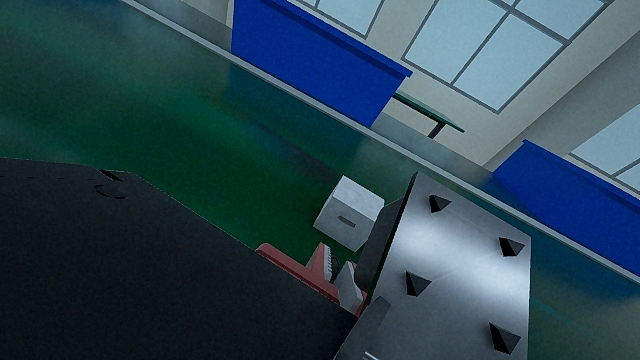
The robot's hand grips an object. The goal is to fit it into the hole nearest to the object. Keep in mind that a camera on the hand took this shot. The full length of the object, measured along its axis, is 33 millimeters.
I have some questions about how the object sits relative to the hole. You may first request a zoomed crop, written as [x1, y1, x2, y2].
[300, 180, 400, 280]
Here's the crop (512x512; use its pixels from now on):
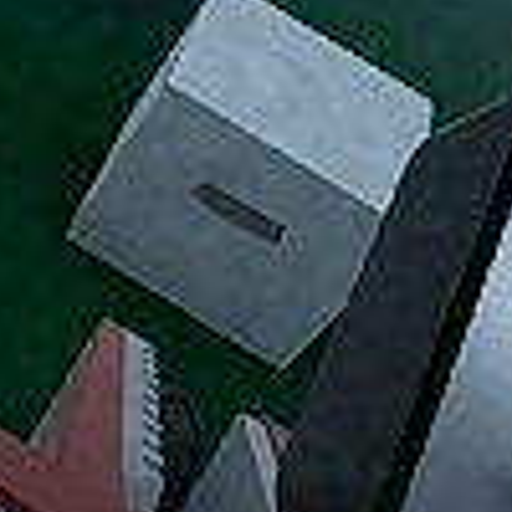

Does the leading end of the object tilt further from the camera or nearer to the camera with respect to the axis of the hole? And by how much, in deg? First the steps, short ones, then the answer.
If it were straight, the object would be seen about 52° from end-on
It's seen about 69° from end-on
Its back end leans 69 - 52 = 17° further from the camera, so its leading end points nearer to the camera
So: nearer, 17°

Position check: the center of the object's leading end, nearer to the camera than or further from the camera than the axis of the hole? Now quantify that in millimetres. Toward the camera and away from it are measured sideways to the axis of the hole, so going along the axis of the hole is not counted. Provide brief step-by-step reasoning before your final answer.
Leading end at (174, 383), hole at (238, 213)
Gap along the axis ≈ 32.7 mm
Pushed straight in, it lands at (227, 225)
Its miss has a component of 14.6 px further from the camera
Scale that way ≈ 4.67 px/mm
Offset = 14.6 / 4.67 = 3.1 mm
So: further, 3.1 mm
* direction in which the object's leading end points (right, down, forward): [0.44, -0.66, 0.61]
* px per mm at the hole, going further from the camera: 4.7
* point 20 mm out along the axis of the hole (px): (208, 303)
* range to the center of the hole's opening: 16.2 cm
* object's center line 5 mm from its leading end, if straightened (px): (163, 414)
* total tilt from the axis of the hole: 18°
